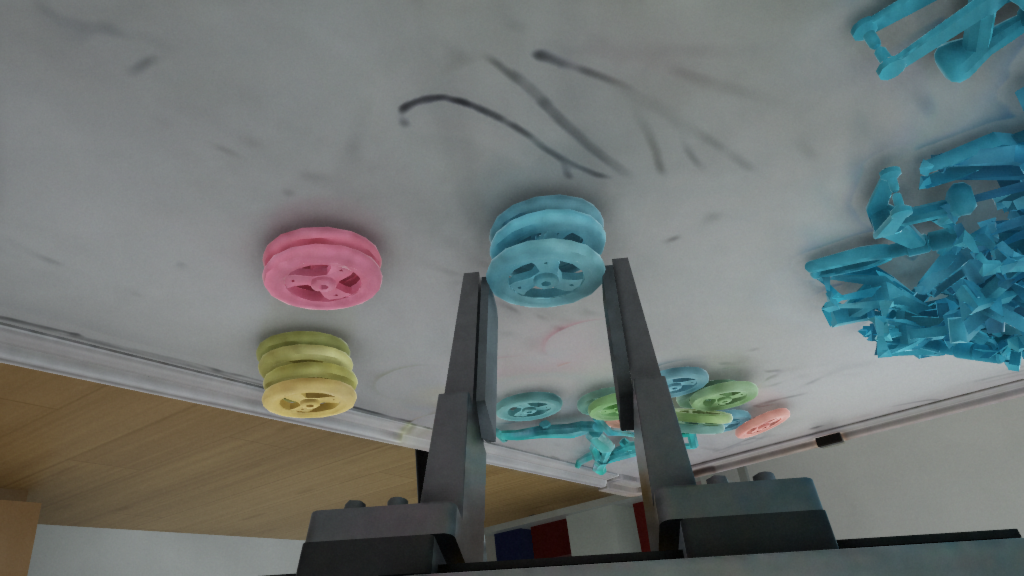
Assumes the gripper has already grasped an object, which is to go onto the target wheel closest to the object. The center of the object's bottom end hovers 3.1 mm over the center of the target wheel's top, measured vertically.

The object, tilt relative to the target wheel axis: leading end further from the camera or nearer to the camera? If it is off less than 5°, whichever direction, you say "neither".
neither
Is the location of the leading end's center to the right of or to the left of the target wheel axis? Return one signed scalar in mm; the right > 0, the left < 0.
-1.5
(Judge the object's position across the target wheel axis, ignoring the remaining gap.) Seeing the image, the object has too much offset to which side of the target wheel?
The left
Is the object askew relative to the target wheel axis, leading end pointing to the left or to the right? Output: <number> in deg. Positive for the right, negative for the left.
4
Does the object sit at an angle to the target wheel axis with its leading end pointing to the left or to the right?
Right
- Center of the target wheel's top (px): (549, 254)
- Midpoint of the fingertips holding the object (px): (547, 288)
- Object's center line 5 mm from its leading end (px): (546, 283)
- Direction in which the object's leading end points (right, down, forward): [-0.04, -0.87, 0.49]
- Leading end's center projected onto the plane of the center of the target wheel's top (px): (543, 256)
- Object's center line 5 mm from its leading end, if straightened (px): (547, 283)
